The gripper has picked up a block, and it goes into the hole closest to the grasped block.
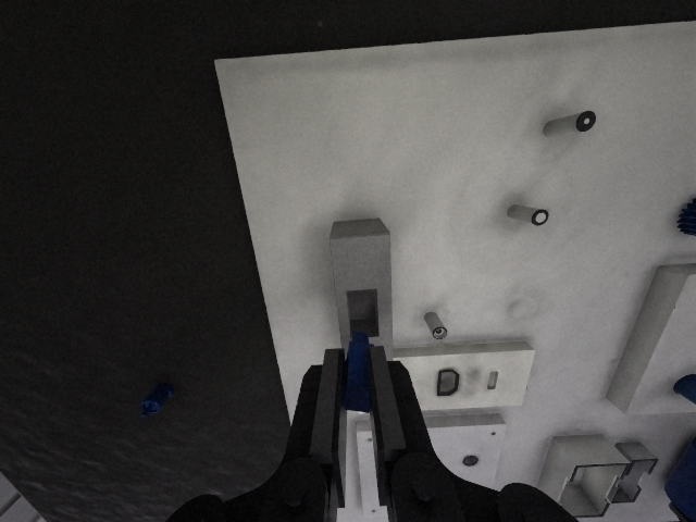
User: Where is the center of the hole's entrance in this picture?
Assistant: [363, 314]
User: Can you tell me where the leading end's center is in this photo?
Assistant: [356, 350]
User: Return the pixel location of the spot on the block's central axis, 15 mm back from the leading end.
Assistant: [357, 375]
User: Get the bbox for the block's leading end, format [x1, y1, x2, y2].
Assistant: [345, 330, 367, 370]
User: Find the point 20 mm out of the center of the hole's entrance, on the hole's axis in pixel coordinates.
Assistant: [366, 343]
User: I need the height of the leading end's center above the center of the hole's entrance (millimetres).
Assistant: 12.4
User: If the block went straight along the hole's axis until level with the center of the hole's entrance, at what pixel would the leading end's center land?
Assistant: [355, 332]
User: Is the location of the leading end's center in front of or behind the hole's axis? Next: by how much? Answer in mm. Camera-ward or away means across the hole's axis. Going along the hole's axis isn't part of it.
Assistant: 9.4 mm behind
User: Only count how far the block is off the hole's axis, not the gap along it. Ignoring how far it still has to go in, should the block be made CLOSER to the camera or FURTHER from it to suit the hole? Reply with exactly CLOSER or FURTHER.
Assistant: CLOSER
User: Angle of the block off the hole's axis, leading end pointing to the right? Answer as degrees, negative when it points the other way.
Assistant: 0
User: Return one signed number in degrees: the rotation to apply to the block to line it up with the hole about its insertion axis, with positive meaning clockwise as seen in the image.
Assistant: -13
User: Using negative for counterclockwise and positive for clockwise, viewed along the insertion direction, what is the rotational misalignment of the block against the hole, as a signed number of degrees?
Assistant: +13°
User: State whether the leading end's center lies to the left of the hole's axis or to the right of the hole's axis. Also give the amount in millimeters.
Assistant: 4.2 mm left
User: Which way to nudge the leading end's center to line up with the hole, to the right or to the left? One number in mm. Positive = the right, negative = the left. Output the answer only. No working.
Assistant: 4.2
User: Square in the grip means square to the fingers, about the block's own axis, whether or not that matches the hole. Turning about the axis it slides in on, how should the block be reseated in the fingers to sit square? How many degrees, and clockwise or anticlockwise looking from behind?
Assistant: 12 degrees anticlockwise
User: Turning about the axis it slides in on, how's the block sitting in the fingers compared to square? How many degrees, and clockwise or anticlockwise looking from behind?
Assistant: 12 degrees clockwise
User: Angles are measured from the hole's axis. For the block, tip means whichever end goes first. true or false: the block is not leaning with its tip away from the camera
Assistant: false
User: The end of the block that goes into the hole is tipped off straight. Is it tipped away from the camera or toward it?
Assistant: away
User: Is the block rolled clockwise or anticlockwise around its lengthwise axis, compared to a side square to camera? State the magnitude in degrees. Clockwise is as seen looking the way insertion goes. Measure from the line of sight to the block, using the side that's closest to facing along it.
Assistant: 11° clockwise
